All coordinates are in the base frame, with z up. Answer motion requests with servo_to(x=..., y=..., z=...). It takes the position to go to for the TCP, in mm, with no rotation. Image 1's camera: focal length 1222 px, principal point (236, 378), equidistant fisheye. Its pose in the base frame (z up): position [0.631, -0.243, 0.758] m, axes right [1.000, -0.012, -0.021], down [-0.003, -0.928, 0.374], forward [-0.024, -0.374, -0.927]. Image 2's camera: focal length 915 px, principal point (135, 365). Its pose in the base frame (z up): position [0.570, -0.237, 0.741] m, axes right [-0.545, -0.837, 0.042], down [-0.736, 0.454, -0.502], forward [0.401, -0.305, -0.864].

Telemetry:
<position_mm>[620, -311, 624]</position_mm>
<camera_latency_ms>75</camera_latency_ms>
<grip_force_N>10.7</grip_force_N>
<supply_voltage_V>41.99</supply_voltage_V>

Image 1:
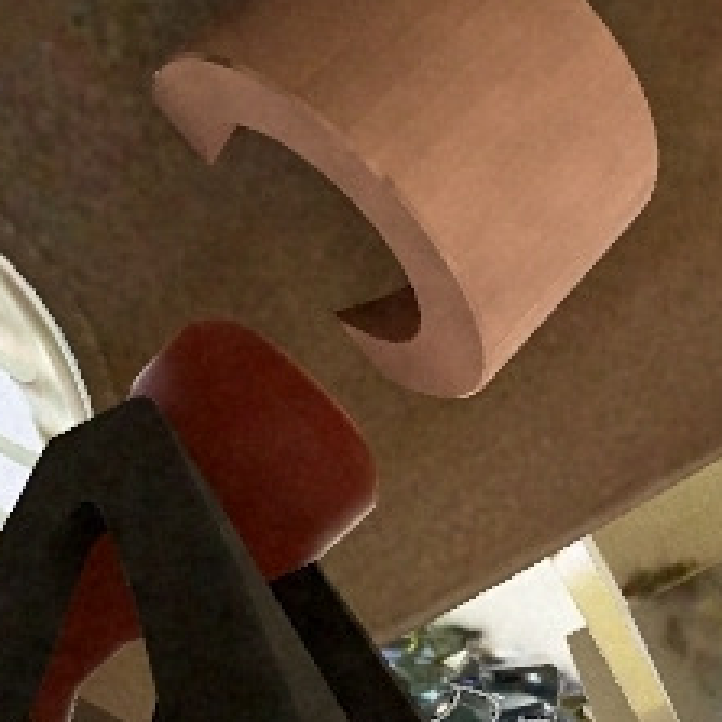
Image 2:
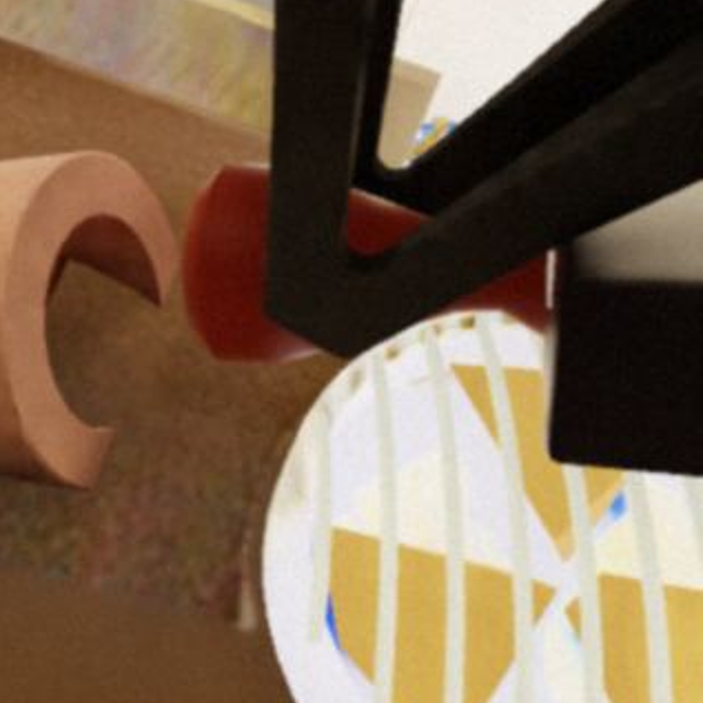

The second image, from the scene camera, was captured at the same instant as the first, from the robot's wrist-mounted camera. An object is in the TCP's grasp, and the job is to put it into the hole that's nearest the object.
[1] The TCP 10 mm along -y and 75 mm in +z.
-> servo_to(x=620, y=-321, z=699)

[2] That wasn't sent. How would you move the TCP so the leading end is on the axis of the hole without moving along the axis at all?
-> servo_to(x=612, y=-300, z=626)

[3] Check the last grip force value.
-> 10.7 N
